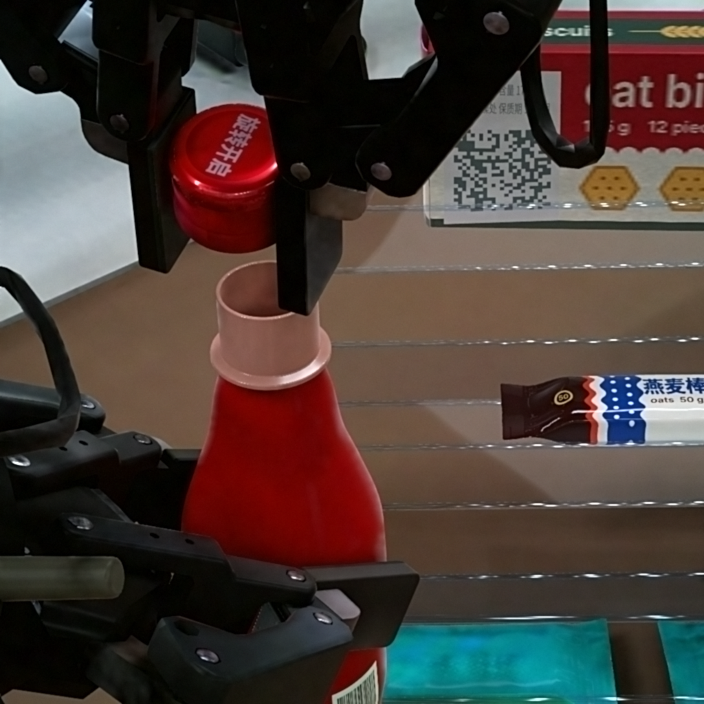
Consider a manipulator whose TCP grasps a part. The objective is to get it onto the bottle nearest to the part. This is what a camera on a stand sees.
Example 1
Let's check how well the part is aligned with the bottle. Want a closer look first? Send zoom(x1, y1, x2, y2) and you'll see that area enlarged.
zoom(70, 30, 450, 410)
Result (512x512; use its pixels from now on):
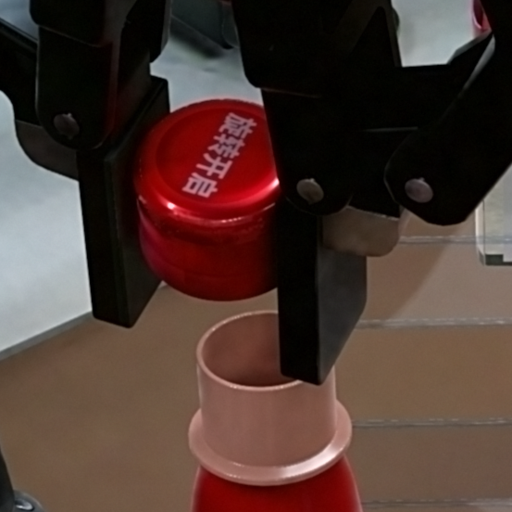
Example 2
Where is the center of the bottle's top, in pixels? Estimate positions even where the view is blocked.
(264, 348)
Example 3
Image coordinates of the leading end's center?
(227, 236)
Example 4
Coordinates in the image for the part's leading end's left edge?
(140, 243)
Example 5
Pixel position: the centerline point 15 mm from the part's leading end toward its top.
(221, 173)
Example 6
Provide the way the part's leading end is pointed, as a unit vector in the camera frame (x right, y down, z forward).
[0.02, 0.60, 0.80]
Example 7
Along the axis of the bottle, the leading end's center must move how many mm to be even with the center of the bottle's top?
30 mm
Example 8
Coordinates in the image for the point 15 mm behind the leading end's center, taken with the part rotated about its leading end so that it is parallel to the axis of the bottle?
(220, 156)
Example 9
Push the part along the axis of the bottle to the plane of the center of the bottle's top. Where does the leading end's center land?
(240, 384)
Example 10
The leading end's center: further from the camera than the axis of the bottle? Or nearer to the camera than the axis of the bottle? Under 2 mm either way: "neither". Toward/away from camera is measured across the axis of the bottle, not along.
Nearer
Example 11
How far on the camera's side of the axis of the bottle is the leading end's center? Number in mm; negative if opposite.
10
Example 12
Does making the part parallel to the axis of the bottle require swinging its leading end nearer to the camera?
Yes
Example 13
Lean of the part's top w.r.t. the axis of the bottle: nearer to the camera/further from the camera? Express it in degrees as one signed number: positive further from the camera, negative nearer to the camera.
-16
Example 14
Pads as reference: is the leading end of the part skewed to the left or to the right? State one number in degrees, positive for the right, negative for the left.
-1
